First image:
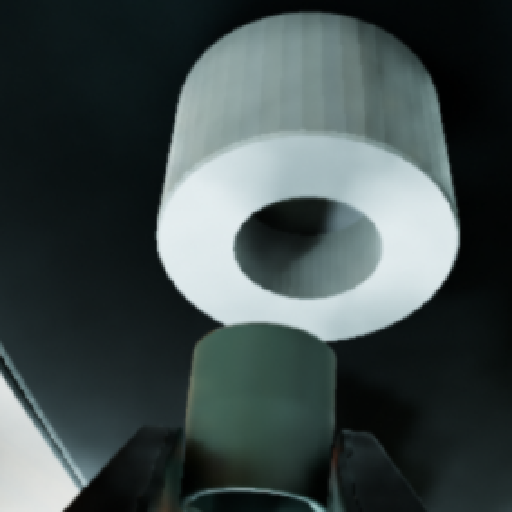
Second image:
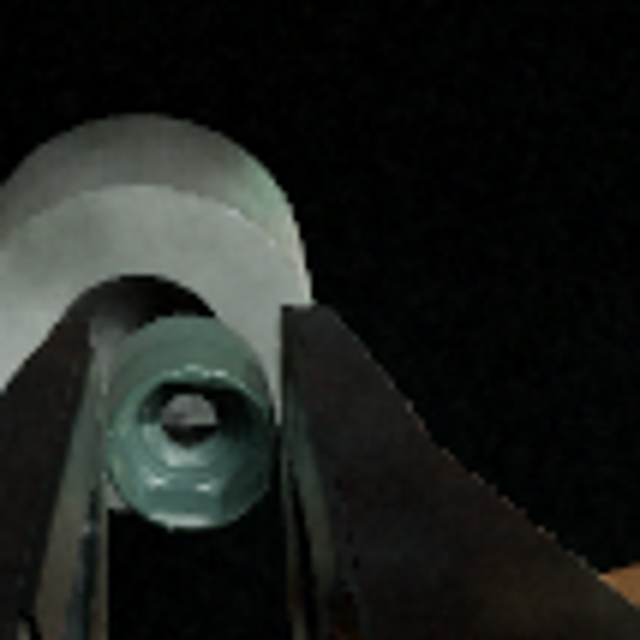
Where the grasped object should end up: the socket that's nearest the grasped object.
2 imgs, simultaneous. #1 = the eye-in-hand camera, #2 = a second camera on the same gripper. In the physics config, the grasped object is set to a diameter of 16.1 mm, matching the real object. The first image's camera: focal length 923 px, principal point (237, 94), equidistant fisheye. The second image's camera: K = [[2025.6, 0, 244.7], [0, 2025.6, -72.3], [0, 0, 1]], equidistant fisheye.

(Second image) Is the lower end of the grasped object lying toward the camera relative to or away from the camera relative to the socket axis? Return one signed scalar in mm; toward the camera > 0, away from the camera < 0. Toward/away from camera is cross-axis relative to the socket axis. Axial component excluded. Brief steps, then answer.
The second image: leading end at (185, 393), socket at (139, 355)
The first image: leading end at (264, 354), socket at (308, 250)
Let g be the gap along the axis, d the offset away from the second image's camera, and s the offset to the right in the second image
s ≈ 4.6 mm
In the second image it looks 3.6 mm out along the axis: 0.4 g + 0.91 d - 0.02 s = 3.6
In the first image it looks 11.8 mm out along the axis: 0.73 g - 0.68 d - 0.05 s = 11.8
Solving: g = 14.4 mm, d = -2.3 mm
Answer: 2.3
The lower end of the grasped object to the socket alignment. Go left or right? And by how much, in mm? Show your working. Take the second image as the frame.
Leading end at (185, 393), socket at (139, 355)
Gap along the axis ≈ 14.4 mm
Pushed straight in, it lands at (183, 335)
Its miss has a component of 44.8 px right
Scale that way ≈ 9.65 px/mm
Offset = 44.8 / 9.65 = 4.6 mm
Answer: left, 4.6 mm
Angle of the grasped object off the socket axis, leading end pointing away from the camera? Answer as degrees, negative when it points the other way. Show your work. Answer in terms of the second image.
If it were straight, the grasped object would be seen about 25° from end-on
It's seen about 16° from end-on
Its back end leans 25 - 16 = 9° toward the camera, so its leading end points away from the camera
Answer: 9
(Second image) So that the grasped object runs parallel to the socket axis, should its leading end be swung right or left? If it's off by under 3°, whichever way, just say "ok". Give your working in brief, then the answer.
Leading end at (185, 393)
10 mm back along its center line: (188, 422)
If it were straight, that would be at (187, 438)
The difference has a component of 1.4 px right
At about 10.86 px/mm, that's 1.4 / 10.86 = 0.1 mm
Its back end leans asin(0.1 / 10) = 1° that way, so its leading end points left
Answer: ok
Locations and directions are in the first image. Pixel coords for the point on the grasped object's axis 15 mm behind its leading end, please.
(255, 477)
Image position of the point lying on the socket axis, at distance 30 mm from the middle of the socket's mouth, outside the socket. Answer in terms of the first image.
(305, 465)
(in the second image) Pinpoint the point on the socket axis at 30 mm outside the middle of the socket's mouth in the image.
(137, 488)
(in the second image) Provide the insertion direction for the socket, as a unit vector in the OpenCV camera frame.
[-0.04, -0.20, 0.98]
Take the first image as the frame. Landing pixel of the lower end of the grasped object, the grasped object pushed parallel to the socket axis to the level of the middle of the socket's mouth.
(269, 261)
